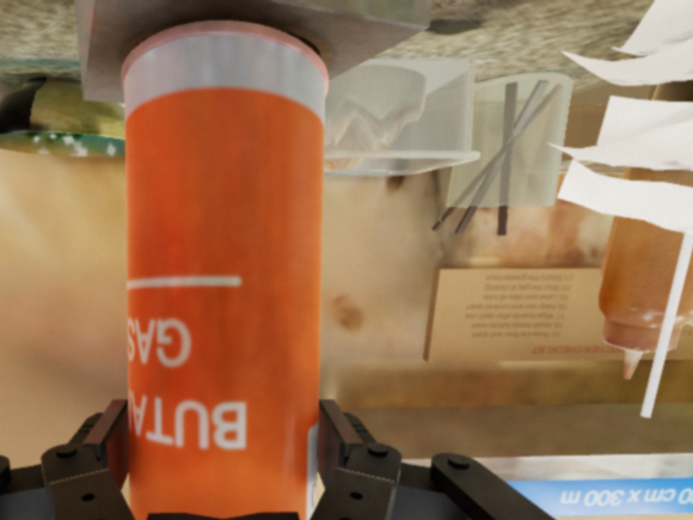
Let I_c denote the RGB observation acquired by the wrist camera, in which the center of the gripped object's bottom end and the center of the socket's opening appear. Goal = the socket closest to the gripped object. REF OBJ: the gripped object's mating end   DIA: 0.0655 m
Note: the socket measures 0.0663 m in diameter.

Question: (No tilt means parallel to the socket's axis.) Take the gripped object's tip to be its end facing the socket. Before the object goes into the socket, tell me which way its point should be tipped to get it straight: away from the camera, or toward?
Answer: Toward
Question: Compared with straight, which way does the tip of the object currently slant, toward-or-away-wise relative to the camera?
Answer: Away from the camera
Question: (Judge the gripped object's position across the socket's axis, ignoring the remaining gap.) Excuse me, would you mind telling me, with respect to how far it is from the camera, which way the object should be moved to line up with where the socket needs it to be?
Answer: Farther from the camera
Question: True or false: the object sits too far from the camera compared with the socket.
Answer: False
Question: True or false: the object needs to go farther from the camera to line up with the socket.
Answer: True
